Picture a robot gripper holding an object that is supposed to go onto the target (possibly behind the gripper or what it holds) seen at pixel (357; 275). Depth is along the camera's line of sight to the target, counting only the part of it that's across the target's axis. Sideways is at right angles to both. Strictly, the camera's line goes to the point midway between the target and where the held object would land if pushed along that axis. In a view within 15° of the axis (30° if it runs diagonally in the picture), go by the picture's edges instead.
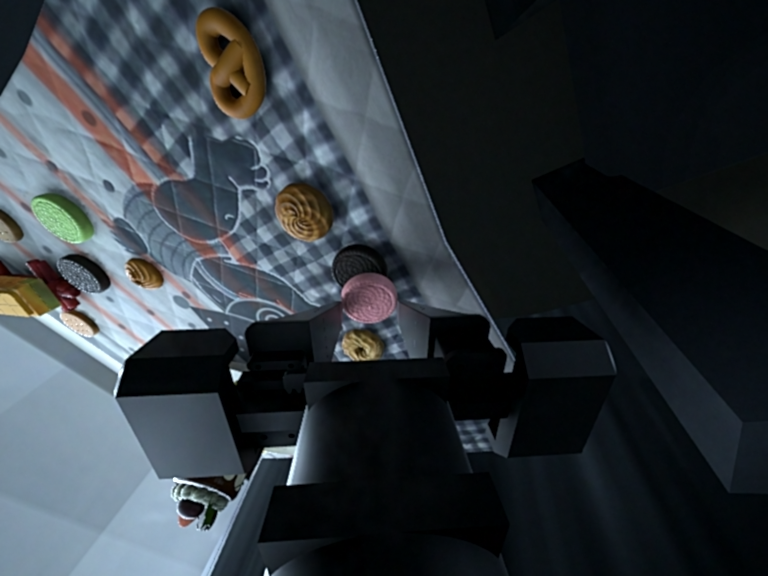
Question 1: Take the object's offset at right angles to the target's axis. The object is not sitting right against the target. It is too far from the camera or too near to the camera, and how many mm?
Too far from the camera, by 6.3 mm.
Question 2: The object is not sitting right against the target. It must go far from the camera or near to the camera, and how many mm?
Near to the camera, by 6.3 mm.
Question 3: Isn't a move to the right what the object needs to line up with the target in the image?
No
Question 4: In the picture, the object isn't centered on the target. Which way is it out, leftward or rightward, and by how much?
Rightward, 13.4 mm
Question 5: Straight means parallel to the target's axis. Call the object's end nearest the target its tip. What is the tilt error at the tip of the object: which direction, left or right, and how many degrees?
Left, 14°
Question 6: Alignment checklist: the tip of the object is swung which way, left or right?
left
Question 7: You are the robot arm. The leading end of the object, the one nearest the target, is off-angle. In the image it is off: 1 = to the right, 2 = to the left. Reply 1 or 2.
2
